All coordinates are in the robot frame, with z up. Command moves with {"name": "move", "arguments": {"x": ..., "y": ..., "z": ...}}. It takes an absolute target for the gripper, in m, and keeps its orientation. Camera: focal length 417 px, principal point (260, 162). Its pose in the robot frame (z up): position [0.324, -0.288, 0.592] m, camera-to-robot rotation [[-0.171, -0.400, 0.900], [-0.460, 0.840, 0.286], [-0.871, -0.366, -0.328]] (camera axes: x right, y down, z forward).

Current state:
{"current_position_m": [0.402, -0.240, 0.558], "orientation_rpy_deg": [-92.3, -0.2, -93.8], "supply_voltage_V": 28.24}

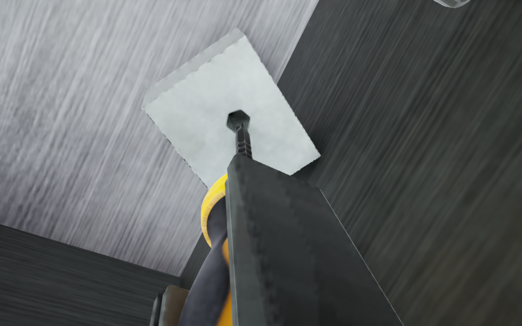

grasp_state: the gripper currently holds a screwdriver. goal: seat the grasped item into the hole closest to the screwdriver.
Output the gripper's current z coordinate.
0.558
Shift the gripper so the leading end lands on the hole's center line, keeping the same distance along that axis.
{"name": "move", "arguments": {"x": 0.402, "y": -0.238, "z": 0.557}}
